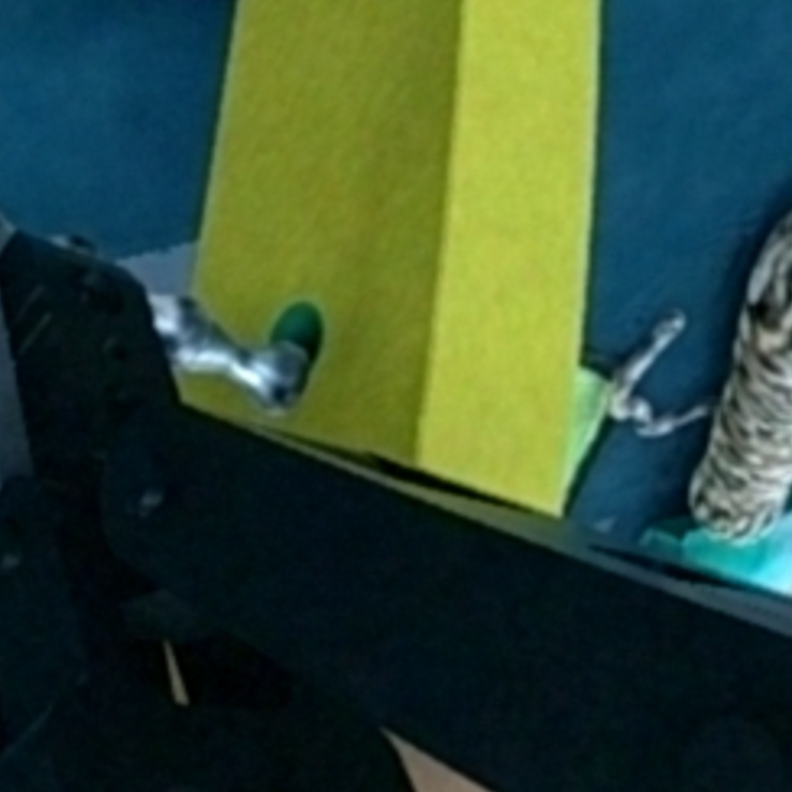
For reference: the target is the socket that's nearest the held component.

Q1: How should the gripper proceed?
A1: Swing the held component's tail end 6° down in the image and 5° toward the camera, pivoting on its leading end. Shift the held component 5.6 mm up in the image and 9.5 mm away from the camera. Then push it straight in.
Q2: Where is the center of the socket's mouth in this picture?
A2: (295, 342)
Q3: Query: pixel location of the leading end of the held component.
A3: (287, 381)
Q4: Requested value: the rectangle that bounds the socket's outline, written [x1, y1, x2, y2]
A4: [271, 306, 321, 379]
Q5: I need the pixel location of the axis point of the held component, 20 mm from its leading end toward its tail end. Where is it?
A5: (167, 331)
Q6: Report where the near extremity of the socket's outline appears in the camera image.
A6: (319, 348)
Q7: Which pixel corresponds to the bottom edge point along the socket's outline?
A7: (285, 378)
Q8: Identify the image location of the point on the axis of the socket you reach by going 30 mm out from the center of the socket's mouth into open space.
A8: (124, 292)
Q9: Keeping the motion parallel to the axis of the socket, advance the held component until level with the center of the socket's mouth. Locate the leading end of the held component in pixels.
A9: (326, 392)
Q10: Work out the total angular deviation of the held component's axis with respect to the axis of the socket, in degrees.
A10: 8°
